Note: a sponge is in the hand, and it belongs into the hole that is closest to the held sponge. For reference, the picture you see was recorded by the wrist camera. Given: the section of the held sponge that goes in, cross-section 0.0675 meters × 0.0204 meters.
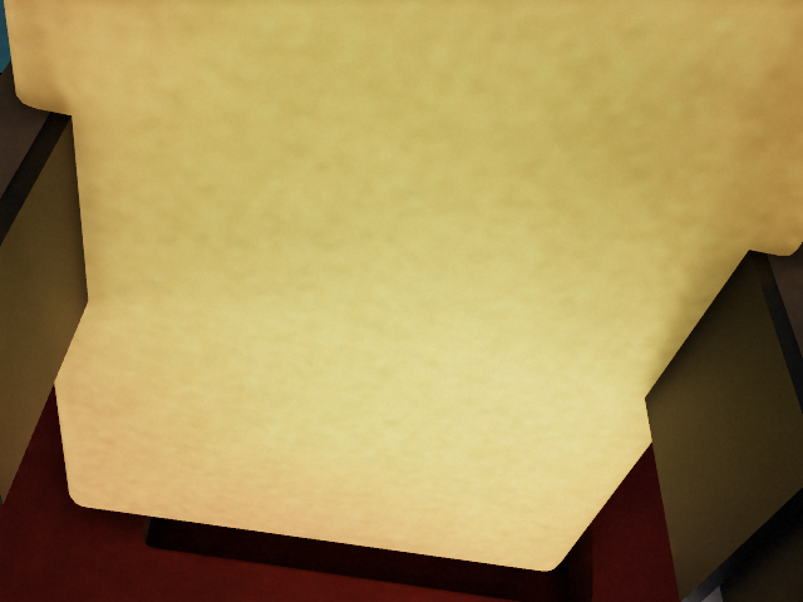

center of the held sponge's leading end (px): (327, 480)
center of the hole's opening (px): (382, 508)
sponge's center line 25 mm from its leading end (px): (352, 376)
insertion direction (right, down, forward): [-0.21, 0.45, 0.87]
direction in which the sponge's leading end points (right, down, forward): [-0.19, 0.66, 0.73]
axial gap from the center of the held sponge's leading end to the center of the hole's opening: 8 mm
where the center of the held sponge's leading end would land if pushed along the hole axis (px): (320, 493)
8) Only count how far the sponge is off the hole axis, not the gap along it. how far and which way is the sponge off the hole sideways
10 mm left
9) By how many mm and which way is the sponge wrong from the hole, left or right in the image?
10 mm left
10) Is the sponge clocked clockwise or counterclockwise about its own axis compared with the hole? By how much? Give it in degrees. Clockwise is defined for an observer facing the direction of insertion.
0.3° clockwise
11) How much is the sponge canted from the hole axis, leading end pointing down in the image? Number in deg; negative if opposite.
14.7
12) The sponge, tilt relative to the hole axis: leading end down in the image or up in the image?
down
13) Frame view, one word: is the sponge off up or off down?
up
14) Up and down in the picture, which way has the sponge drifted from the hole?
Up
